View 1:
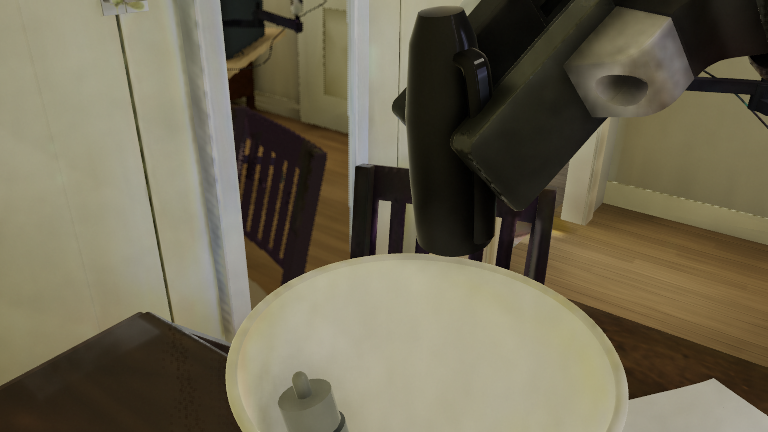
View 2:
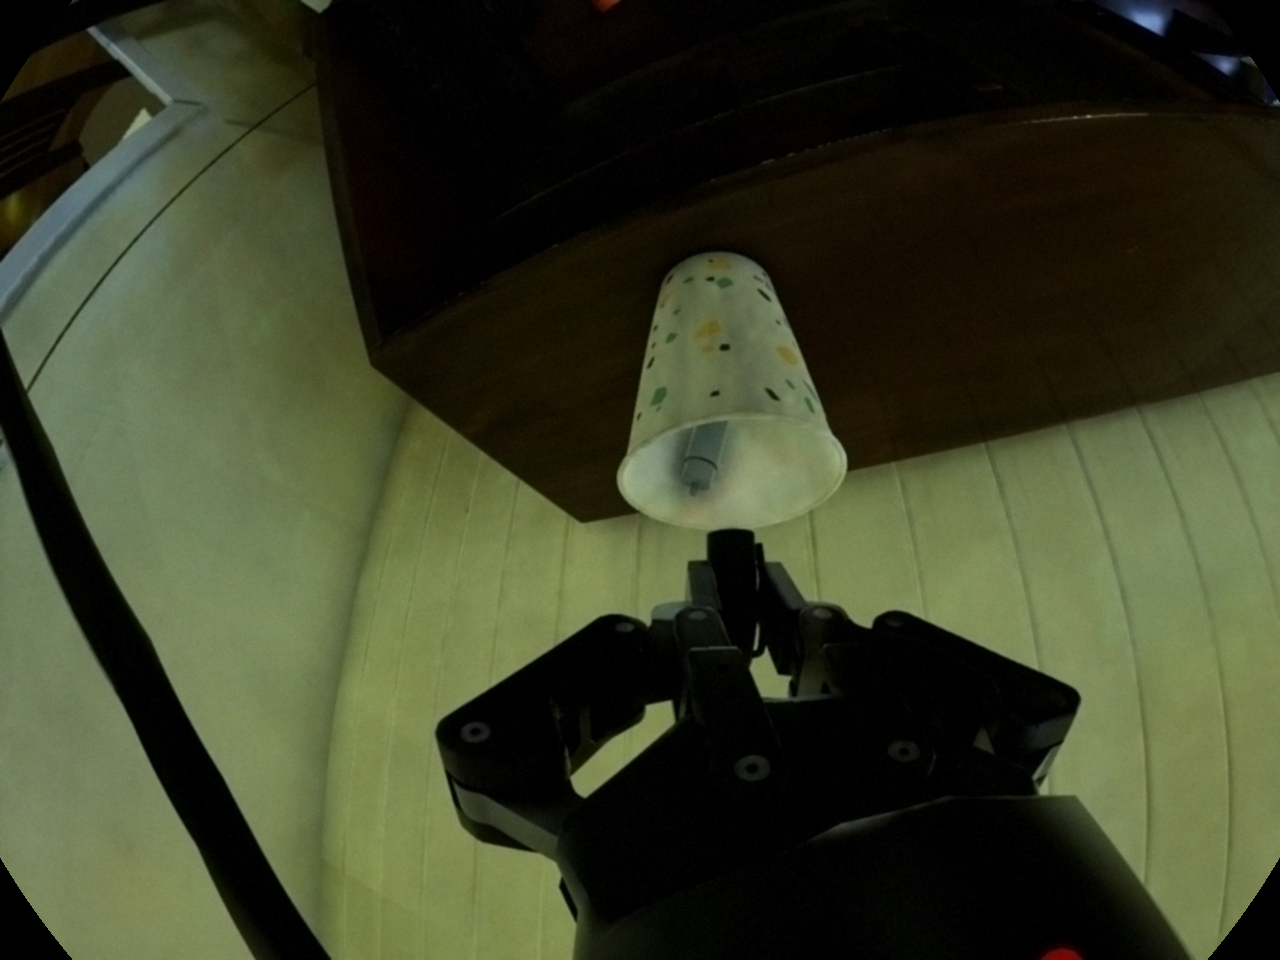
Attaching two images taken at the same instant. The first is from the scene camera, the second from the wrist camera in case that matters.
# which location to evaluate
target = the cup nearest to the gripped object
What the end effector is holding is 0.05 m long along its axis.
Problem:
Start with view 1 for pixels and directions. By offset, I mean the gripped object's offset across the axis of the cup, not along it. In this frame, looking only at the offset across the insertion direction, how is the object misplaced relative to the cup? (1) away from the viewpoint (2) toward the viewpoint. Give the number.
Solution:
1
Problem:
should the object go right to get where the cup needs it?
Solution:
no
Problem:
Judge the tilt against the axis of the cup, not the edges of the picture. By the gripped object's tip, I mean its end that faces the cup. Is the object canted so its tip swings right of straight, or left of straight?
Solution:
Right
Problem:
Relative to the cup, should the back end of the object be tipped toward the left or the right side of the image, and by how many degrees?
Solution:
Toward the right side, 6 degrees
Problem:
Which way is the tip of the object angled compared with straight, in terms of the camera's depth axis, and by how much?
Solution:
Away from the camera, 6°
